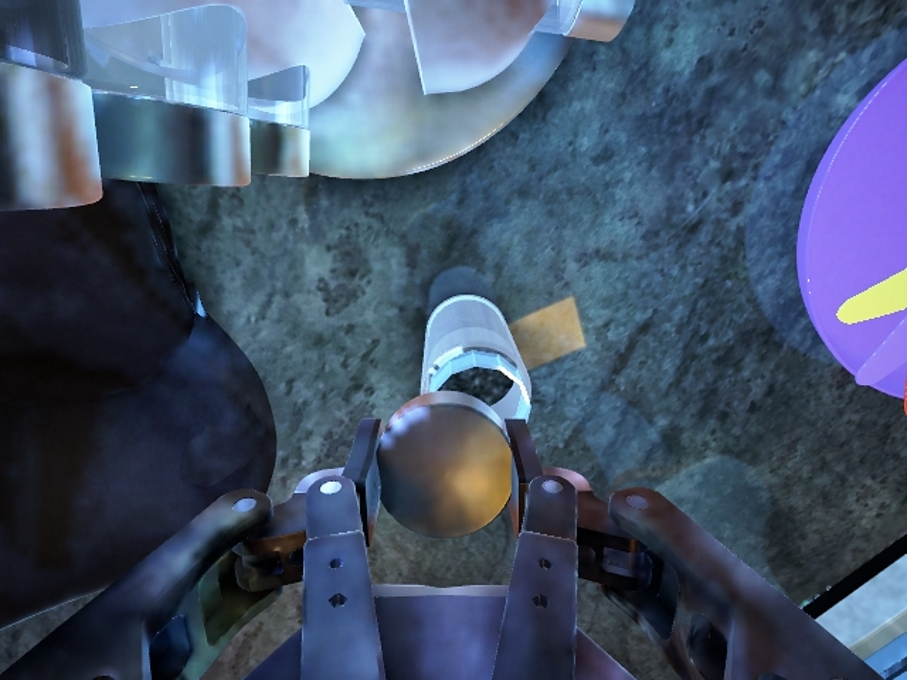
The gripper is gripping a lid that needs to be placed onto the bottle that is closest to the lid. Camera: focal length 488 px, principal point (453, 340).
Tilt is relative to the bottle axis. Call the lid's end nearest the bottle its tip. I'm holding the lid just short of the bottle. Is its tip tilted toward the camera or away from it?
Away from the camera.
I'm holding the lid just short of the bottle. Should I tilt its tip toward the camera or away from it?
Toward the camera.
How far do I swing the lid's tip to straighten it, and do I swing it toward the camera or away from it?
10.6°, toward the camera
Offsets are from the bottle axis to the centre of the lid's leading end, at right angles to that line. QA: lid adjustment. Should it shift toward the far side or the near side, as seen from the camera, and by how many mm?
Near side, 6 mm
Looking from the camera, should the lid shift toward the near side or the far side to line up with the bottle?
Near side
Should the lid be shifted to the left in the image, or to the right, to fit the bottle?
It should be shifted to the right.
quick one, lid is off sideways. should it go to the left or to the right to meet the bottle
to the right
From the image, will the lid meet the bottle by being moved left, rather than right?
No
